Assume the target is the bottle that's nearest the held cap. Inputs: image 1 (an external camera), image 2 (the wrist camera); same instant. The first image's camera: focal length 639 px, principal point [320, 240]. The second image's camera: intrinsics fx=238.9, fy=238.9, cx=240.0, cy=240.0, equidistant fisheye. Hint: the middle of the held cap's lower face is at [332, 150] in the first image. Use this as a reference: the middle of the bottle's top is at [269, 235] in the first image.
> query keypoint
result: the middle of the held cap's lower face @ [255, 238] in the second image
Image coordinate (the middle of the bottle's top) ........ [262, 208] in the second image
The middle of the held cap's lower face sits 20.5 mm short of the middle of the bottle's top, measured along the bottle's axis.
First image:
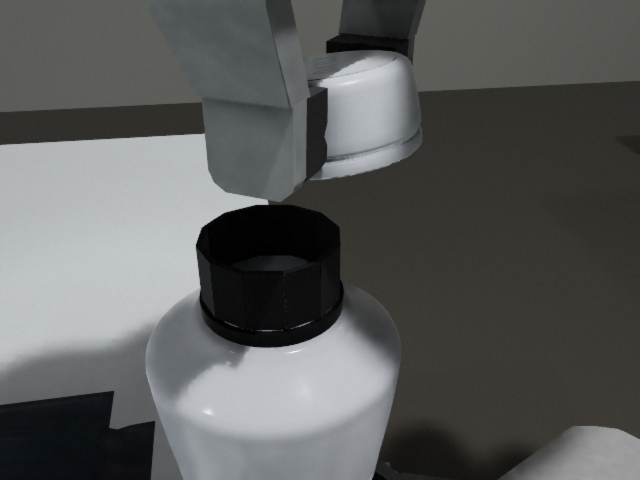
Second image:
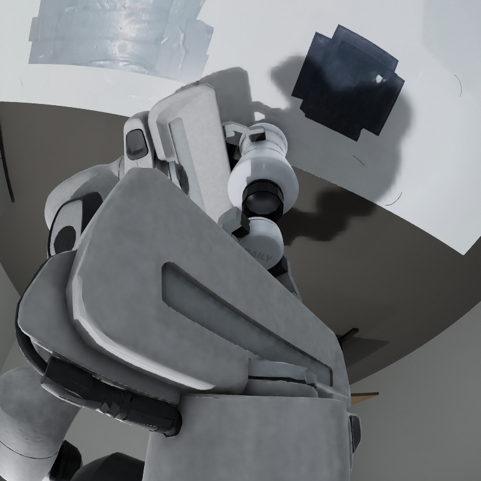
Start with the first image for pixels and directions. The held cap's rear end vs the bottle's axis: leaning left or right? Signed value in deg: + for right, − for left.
-7.3

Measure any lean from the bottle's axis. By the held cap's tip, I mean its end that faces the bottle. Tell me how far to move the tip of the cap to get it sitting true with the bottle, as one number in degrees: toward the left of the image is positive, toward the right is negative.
7.3°

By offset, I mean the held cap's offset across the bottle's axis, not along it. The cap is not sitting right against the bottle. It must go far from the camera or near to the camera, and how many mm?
Near to the camera, by 1.8 mm.

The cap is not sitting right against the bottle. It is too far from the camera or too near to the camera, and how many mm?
Too far from the camera, by 1.8 mm.

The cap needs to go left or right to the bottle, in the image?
Left

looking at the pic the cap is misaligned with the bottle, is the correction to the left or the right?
to the left

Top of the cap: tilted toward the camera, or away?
Away

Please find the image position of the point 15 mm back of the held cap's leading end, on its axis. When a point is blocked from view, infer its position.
[323, 83]

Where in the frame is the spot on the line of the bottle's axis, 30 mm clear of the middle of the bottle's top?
[263, 113]

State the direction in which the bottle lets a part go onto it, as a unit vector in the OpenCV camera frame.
[0.01, 0.87, 0.49]

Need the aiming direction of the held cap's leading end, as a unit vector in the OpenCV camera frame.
[0.14, 0.90, 0.40]

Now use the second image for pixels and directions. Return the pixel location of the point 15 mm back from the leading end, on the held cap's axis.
[257, 250]

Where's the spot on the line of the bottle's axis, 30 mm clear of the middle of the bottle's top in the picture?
[262, 232]

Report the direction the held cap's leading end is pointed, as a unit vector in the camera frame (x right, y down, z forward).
[-0.06, -0.59, 0.80]

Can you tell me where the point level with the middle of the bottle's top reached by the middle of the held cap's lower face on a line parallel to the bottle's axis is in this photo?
[256, 222]

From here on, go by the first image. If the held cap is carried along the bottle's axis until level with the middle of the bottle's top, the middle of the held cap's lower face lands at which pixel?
[332, 230]

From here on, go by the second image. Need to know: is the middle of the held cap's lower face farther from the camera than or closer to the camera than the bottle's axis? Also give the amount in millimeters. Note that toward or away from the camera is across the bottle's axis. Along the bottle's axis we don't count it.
farther, 14.3 mm

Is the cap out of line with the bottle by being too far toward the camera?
No
